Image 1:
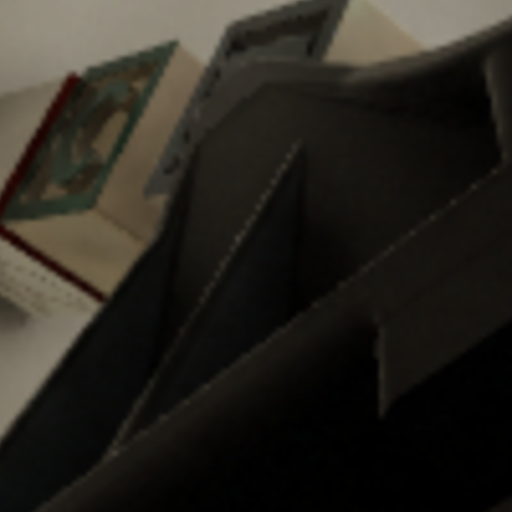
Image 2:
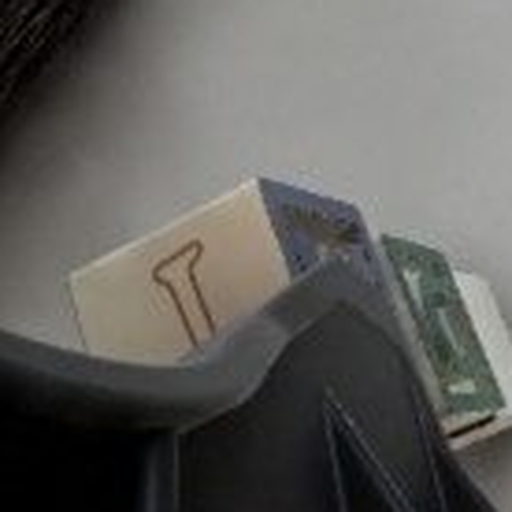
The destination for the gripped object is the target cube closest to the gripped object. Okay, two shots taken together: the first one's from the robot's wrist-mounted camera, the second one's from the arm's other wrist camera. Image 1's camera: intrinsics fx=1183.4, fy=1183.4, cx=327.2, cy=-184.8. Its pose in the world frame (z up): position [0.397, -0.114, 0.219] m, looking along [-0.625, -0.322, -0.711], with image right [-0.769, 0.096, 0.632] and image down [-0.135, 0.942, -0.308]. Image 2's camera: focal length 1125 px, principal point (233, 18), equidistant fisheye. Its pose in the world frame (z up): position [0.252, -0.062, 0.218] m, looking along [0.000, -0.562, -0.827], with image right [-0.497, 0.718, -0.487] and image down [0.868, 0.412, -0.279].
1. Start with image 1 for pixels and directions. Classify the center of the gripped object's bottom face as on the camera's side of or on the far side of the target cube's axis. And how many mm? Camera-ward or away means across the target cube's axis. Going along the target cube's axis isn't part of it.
far side, 2 mm
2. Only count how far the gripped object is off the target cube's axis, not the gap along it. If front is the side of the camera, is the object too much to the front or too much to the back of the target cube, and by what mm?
Too much to the back, 2 mm.
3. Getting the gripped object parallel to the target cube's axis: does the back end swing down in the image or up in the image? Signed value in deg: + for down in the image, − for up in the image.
1
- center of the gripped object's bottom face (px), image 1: (262, 163)
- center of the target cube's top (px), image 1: (210, 174)
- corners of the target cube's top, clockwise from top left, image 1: (179, 37), (314, 143), (242, 317), (88, 209)
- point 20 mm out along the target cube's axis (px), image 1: (289, 161)
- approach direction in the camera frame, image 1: [-0.63, 0.31, 0.71]
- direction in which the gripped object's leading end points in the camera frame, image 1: [-0.61, 0.33, 0.72]
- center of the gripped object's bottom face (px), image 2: (303, 344)
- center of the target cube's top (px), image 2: (327, 361)
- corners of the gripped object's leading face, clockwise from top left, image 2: (188, 291), (358, 205), (433, 402), (248, 476)
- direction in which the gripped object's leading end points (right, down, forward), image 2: [0.52, 0.26, 0.81]
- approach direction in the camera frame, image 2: [0.49, 0.28, 0.83]
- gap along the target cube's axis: 10 mm
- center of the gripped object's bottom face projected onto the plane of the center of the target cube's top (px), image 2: (333, 346)
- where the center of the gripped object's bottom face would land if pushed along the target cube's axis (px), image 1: (222, 169)
